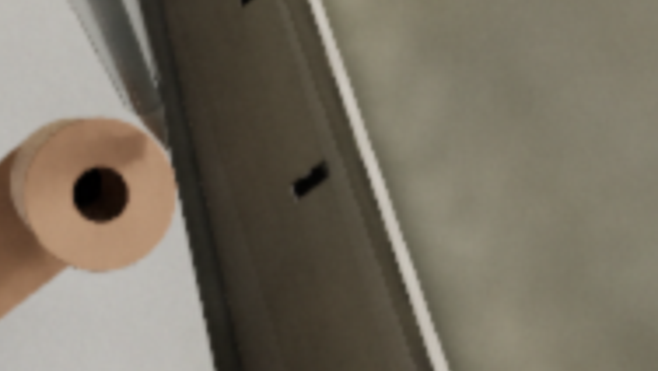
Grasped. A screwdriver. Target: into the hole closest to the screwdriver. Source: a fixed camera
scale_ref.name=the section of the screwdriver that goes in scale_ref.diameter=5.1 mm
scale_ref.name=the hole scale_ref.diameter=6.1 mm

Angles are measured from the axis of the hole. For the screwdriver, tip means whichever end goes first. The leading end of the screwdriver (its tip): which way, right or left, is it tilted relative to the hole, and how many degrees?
Right, 15.0°

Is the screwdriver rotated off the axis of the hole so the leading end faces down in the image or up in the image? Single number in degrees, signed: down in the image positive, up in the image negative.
19.5

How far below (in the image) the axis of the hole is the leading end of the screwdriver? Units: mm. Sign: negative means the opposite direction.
-5.9
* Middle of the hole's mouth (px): x=100, y=194
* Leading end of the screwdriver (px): x=161, y=140
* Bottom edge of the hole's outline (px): x=100, y=223
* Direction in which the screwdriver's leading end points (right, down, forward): [0.18, 0.37, 0.91]

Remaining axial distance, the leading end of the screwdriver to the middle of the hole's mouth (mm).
Hard to tell from nearly end-on: probably 0 to 12 mm. A look from the side would settle it.
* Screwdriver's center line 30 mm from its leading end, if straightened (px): x=210, y=145
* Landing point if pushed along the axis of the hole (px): x=159, y=140
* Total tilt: 24.9°
